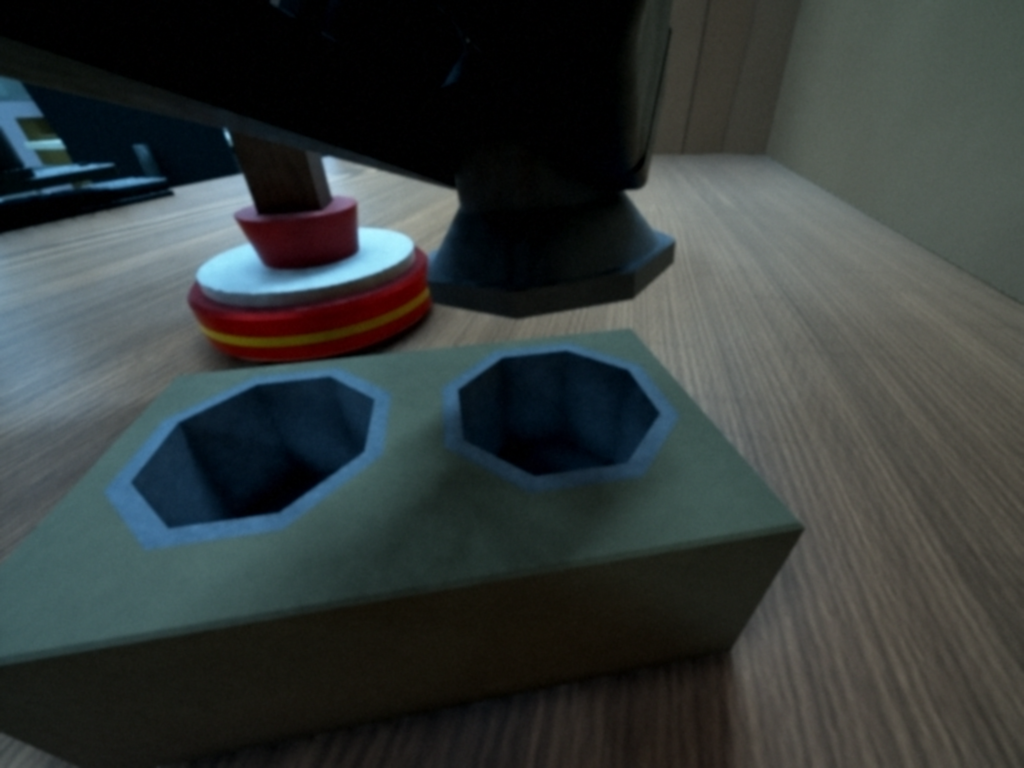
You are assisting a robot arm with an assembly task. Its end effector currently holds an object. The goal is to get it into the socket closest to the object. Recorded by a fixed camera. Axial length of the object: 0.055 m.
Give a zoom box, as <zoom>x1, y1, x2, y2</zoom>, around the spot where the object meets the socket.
<zoom>210, 0, 820, 610</zoom>
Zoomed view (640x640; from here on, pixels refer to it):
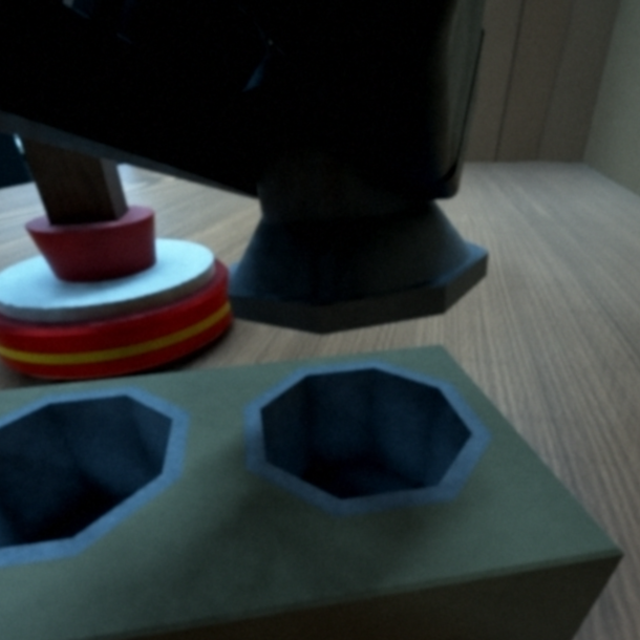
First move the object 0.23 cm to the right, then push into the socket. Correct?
No. Tilt the object's tail end 5° to the right and 2° nearer to the camera, pivoting on its bottom. Then make that move, and push it straight in.
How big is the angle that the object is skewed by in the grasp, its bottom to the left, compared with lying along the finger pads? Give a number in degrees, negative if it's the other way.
-1
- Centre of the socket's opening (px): (360, 420)
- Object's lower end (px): (350, 283)
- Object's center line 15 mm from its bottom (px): (342, 176)
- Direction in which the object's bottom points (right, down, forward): [0.12, 0.84, 0.53]
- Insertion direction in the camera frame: [0.03, 0.82, 0.57]
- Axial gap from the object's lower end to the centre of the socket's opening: 2.68 cm
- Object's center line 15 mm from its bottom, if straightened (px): (352, 176)
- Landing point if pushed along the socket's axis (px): (348, 419)
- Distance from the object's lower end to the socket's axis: 0.23 cm
